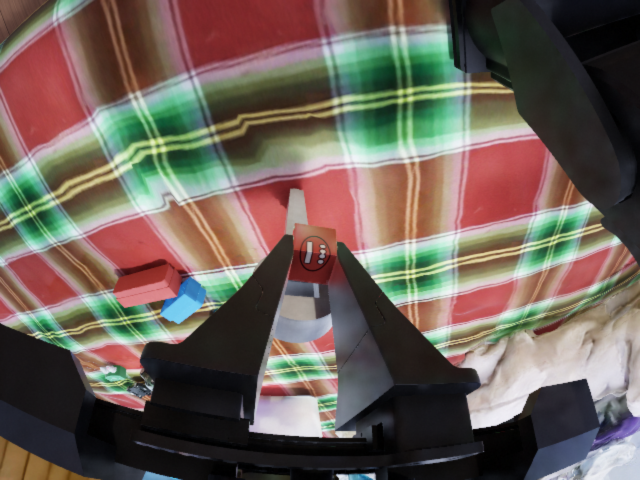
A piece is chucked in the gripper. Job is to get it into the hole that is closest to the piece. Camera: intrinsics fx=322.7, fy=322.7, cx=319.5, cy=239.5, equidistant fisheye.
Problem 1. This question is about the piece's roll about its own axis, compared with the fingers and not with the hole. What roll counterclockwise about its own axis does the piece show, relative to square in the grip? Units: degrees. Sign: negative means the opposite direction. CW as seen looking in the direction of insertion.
-0.1

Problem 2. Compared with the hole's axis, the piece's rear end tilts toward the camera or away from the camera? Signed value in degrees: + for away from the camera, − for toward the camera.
1.1

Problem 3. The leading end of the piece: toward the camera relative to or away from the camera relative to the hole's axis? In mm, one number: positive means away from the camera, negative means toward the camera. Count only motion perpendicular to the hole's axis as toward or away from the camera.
-4.1

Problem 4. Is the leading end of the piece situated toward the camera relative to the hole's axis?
yes

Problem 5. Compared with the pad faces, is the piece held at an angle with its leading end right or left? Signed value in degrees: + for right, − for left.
0.0

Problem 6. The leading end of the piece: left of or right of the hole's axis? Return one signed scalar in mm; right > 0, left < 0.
2.4
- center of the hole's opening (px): [299, 281]
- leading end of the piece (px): [307, 268]
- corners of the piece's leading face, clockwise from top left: [288, 252], [327, 258], [328, 285], [286, 280]
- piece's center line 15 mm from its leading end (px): [314, 242]
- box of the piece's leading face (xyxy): [286, 252, 328, 285]
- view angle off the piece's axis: 45.7°
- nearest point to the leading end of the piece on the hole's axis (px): [304, 260]
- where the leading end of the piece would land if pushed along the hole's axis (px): [302, 289]
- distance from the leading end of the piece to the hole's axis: 4.8 mm
